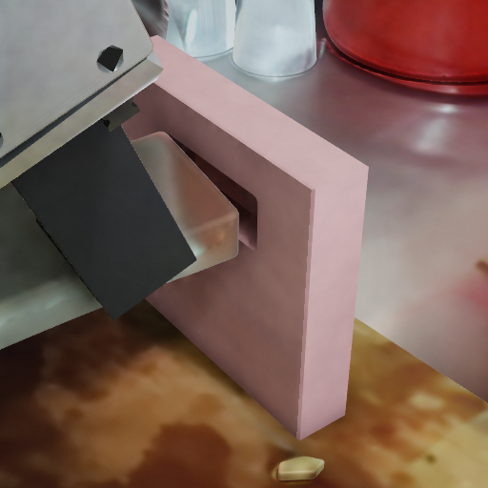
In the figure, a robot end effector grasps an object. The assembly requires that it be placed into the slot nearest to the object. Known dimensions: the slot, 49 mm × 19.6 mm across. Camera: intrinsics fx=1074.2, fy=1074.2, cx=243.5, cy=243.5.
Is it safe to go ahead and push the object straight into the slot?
No. Swing the object's tail end 7 degrees towards the camera, pivoting on its leading end. Roll it 7 degrees counterclockwise, as seen from its tail end. Then guide it straight in.
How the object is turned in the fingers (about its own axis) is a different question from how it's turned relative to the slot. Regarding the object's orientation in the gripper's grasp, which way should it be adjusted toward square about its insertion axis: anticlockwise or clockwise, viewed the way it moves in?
Anticlockwise
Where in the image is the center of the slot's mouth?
[209, 190]
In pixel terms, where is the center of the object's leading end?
[202, 190]
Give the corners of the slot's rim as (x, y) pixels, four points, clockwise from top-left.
[164, 130], [258, 198], [256, 253], [165, 182]
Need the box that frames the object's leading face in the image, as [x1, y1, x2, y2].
[166, 127, 242, 256]
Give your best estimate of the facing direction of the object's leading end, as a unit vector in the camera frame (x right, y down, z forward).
[0.85, -0.34, 0.39]
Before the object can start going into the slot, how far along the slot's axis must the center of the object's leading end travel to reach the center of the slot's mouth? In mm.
2.2 mm
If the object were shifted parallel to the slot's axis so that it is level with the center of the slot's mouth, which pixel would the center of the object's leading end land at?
[208, 188]
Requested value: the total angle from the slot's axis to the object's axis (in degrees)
7 degrees
